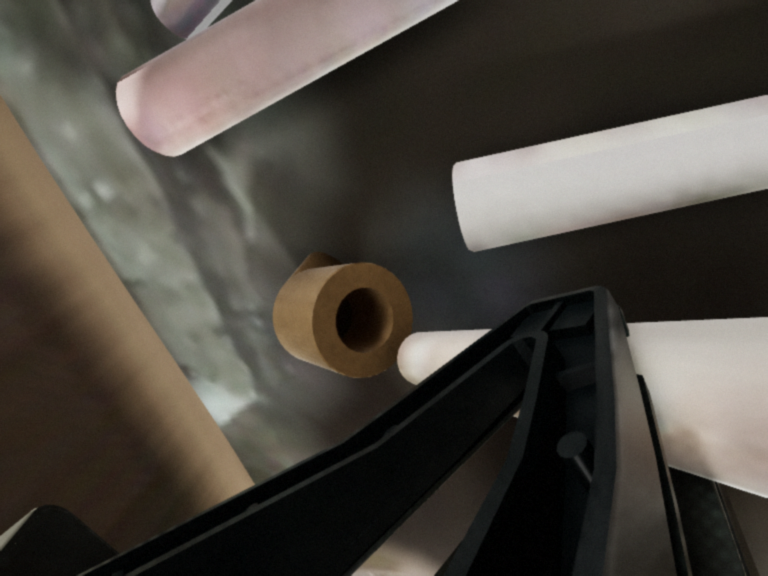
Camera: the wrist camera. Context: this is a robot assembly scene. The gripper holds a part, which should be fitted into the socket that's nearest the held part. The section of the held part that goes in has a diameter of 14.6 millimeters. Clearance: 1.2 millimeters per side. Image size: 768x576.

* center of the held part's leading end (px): [419, 358]
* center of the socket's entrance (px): [365, 320]
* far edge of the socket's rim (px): [393, 325]
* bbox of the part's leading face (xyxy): [395, 331, 441, 384]
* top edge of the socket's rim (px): [371, 287]
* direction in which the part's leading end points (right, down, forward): [-0.41, 0.08, 0.91]
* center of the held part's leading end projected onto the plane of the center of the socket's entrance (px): [398, 353]
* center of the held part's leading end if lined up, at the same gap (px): [384, 322]
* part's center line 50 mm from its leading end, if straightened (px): [603, 397]

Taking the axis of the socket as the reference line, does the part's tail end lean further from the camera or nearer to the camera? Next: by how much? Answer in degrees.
nearer, 7 deg

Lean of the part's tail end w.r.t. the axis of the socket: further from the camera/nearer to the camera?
nearer

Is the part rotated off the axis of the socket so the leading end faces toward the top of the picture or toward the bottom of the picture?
down

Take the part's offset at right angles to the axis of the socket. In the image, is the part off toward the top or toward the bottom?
Bottom

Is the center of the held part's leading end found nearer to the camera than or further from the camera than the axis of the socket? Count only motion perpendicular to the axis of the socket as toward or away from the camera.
further
